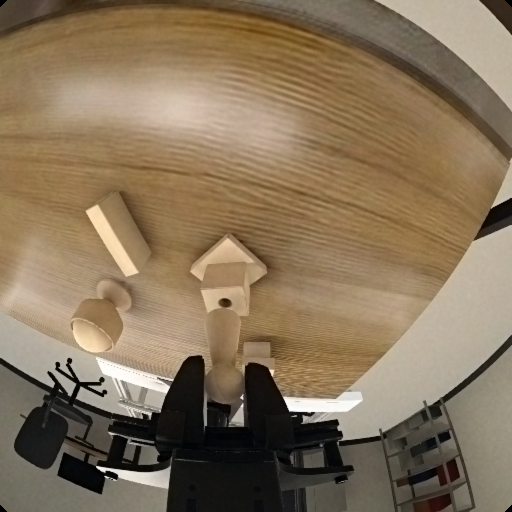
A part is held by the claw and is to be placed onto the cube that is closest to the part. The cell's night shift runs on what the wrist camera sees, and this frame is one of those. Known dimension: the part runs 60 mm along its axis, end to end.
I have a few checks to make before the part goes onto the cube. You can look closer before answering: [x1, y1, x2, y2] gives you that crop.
[140, 230, 350, 440]
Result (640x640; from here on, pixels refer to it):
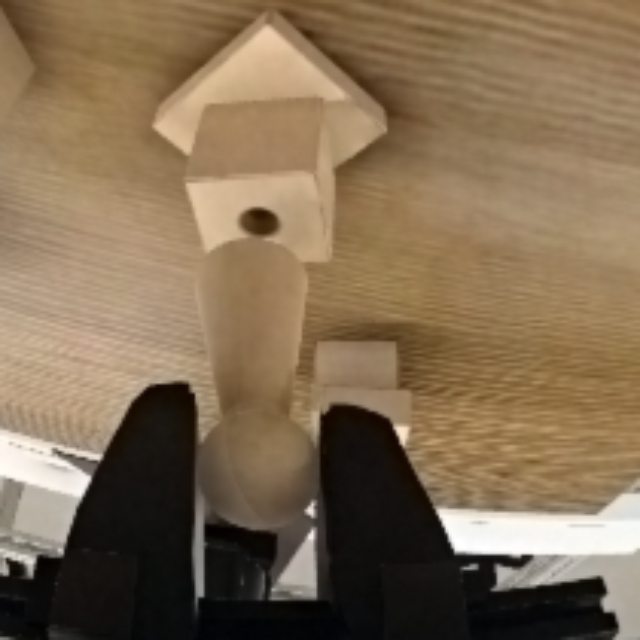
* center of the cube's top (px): [259, 223]
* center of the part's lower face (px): [250, 282]
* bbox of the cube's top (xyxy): [180, 171, 332, 267]
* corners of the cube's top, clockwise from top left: [180, 179], [317, 171], [332, 262], [209, 267]
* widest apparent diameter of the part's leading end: 113 px
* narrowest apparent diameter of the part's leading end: 87 px
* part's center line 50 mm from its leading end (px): [258, 469]
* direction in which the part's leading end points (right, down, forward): [-0.13, -0.40, 0.91]
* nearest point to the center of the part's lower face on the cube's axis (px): [250, 283]
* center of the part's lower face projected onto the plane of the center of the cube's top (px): [259, 222]
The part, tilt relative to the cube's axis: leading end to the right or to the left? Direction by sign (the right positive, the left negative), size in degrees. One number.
-6.1
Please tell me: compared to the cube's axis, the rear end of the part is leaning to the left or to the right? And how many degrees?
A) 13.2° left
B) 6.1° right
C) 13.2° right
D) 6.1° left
B
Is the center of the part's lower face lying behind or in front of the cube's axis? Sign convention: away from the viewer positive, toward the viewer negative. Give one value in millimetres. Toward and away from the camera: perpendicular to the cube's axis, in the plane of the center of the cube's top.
-0.3
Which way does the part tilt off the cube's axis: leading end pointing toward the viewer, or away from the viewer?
away
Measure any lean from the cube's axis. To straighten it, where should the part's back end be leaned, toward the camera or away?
It should be leaned away from the camera.
